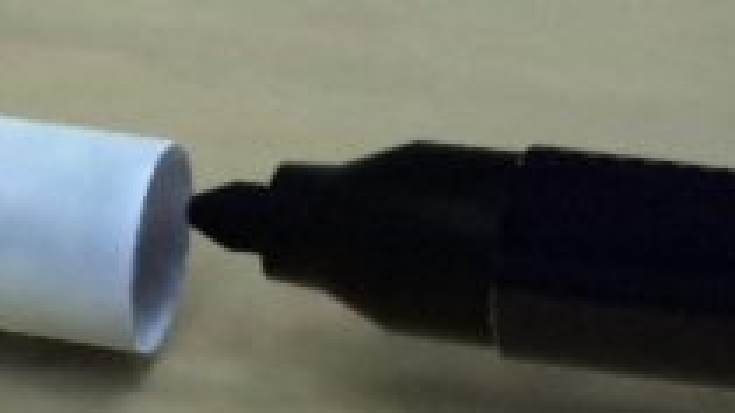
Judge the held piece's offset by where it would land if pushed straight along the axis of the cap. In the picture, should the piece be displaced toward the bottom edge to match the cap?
Yes
